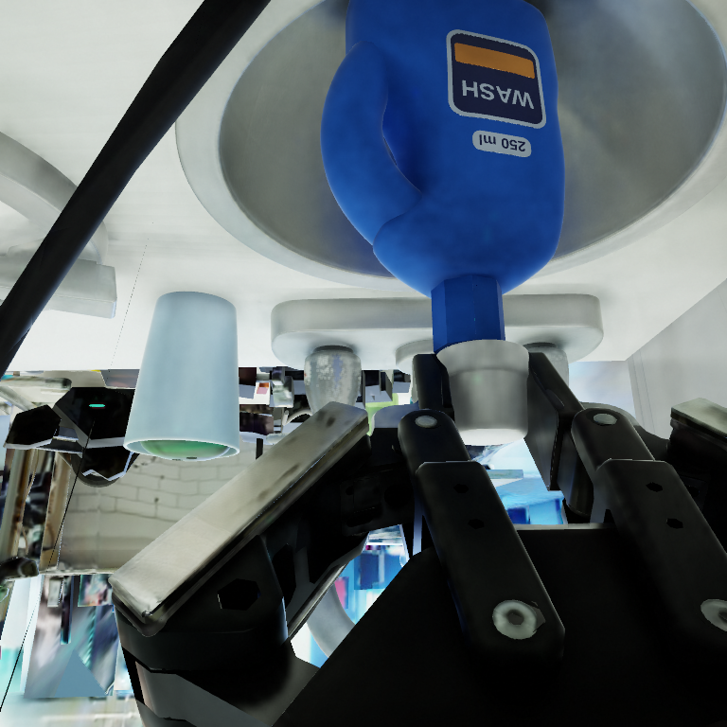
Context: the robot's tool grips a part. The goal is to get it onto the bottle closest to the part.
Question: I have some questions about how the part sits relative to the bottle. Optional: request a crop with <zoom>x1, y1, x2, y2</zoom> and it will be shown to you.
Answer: <zoom>400, 290, 590, 480</zoom>
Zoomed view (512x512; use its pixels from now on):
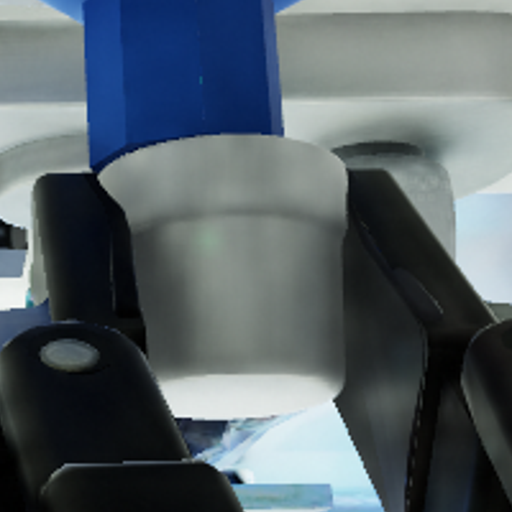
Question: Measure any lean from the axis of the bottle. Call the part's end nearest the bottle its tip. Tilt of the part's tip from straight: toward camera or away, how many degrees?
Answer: Away, 2°
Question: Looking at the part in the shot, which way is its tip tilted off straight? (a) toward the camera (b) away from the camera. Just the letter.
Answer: b
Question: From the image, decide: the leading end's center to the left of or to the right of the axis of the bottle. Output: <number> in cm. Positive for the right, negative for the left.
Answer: 0.30
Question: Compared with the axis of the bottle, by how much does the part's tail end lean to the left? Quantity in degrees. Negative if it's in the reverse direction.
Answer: 0
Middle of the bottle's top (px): [187, 168]
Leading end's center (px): [218, 179]
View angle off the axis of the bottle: 71°
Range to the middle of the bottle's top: 17.0 cm
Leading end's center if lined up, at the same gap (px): [188, 180]
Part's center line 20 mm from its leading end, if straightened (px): [232, 370]
